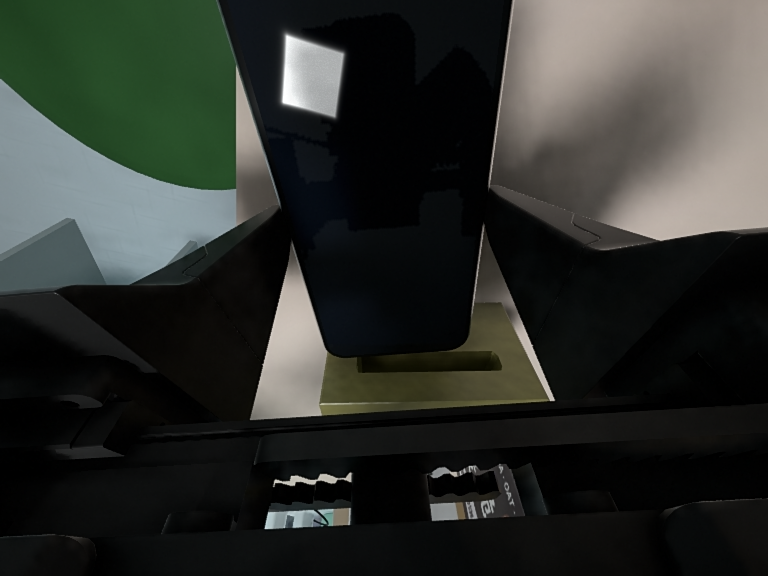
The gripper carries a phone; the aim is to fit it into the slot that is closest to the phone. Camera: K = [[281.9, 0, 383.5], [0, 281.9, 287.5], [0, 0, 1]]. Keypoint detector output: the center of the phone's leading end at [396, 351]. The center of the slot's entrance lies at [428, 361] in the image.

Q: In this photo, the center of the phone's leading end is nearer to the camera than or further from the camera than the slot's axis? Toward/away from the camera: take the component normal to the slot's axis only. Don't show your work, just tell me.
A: Nearer

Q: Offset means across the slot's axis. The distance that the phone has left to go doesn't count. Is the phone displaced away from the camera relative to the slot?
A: No

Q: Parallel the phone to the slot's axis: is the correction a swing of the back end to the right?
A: Yes

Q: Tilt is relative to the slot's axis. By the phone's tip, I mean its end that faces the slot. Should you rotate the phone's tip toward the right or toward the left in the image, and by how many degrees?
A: Toward the left, 6°

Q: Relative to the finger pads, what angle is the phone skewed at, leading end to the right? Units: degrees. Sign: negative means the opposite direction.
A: 0

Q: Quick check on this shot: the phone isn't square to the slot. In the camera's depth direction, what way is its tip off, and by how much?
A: Toward the camera, 3°

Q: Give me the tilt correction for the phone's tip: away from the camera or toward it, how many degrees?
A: Away from the camera, 3°
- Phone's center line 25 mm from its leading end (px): [393, 315]
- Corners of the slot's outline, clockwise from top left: [357, 352], [496, 350], [504, 370], [355, 373]
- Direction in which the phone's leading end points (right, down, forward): [0.08, 0.80, 0.59]
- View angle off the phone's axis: 41 degrees
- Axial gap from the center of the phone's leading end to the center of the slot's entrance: 10 mm
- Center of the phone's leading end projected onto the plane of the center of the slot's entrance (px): [396, 362]
